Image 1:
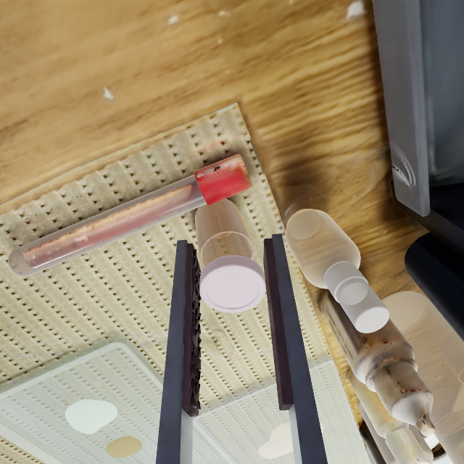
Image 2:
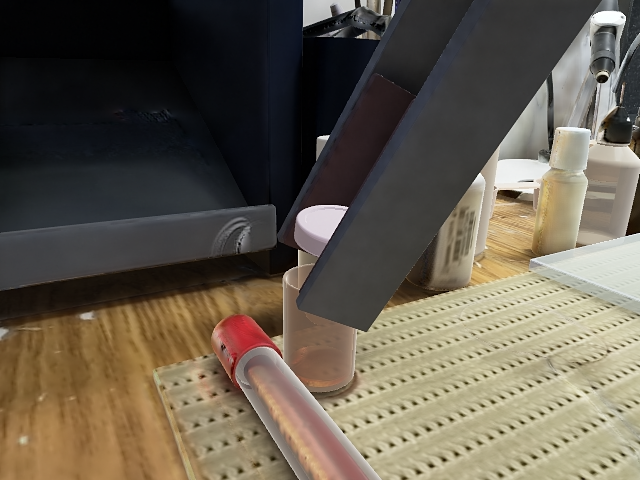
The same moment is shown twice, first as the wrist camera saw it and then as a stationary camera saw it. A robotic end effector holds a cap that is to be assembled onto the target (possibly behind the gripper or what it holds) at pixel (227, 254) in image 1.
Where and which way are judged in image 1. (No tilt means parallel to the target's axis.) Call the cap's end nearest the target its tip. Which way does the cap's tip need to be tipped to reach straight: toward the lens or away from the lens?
Away from the lens, by 3°.

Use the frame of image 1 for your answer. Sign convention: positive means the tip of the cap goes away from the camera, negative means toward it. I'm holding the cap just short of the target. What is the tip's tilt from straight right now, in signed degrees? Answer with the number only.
-3

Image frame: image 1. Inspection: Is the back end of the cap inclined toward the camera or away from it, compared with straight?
The back end is inclined 3° away from the camera.

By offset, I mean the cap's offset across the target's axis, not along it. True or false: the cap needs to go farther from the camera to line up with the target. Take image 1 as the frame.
False

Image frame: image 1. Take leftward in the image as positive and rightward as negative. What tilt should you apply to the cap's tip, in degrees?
10°

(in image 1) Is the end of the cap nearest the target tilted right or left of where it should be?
right
